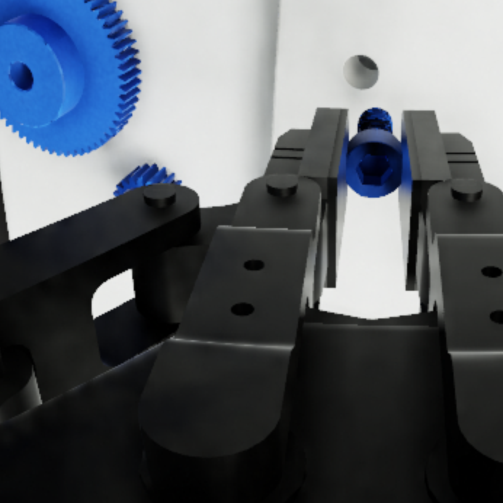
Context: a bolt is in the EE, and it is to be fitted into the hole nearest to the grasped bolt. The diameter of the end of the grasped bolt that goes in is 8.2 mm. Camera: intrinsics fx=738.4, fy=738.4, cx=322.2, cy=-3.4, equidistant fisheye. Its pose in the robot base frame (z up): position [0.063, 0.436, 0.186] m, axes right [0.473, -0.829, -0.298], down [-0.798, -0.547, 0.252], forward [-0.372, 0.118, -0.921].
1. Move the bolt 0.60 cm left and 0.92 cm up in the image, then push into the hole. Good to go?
Not yet. Tilt the bolt's back end 13° left and 5° down in the image, pivoting on its leading end. Then make that move, and push it straight in.
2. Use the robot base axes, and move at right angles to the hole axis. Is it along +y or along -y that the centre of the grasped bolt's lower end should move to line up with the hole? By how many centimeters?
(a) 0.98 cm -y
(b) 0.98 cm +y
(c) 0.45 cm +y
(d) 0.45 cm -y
b
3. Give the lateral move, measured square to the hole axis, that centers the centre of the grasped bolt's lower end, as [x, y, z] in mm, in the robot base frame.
[5.1, 9.8, 0.0]
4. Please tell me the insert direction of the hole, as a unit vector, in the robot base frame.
[0.00, 0.00, -1.00]
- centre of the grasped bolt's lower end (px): [375, 123]
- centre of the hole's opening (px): [360, 72]
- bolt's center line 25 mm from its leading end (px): [374, 164]
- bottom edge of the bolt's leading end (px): [374, 139]
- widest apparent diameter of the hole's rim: 36 px
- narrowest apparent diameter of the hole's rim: 32 px
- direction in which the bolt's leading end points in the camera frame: [0.08, -0.18, 0.98]
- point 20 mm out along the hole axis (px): [338, 103]
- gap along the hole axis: 0.85 cm
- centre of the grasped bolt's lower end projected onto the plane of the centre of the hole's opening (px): [383, 109]
